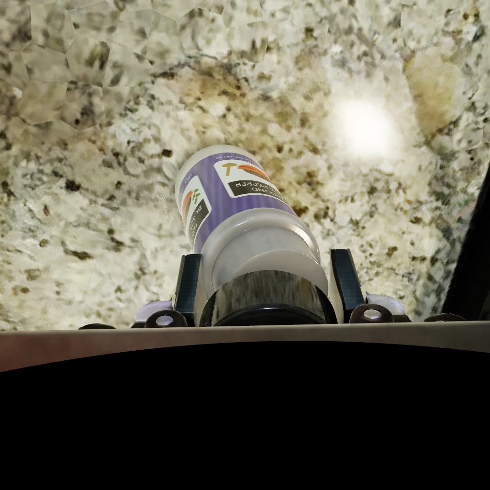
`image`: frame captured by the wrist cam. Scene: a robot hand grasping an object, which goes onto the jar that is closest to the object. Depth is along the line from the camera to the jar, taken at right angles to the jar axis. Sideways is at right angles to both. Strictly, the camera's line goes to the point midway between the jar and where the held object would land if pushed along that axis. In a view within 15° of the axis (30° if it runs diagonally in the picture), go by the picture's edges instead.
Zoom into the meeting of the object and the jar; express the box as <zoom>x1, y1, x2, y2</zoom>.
<zoom>130, 170, 380, 420</zoom>
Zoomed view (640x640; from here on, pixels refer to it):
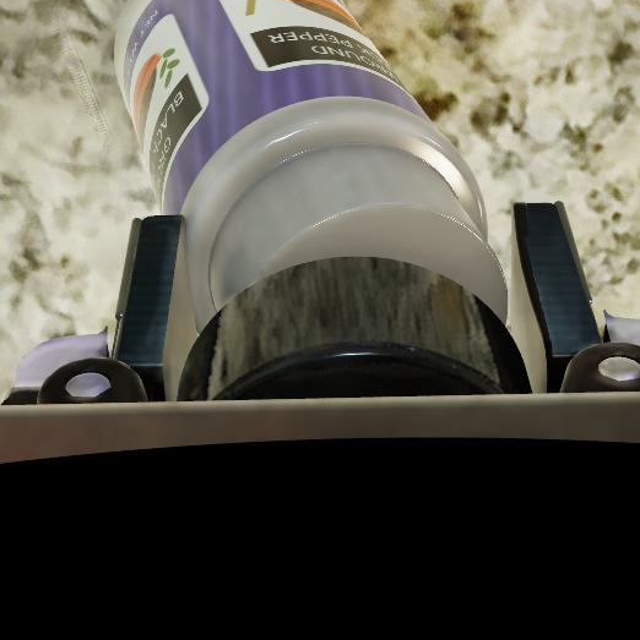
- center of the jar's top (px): [374, 330]
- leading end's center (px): [353, 412]
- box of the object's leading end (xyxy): [177, 255, 530, 554]
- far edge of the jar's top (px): [419, 430]
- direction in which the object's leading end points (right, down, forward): [0.00, -0.41, 0.91]
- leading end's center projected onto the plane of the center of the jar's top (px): [326, 350]
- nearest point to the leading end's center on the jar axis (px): [404, 390]

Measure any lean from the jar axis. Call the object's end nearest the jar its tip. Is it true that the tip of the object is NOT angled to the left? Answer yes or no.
yes

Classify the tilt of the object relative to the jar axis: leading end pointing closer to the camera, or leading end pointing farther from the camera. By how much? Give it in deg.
farther, 8.2 deg

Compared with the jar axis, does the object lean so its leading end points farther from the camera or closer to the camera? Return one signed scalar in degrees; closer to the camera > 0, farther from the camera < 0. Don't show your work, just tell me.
-8.2
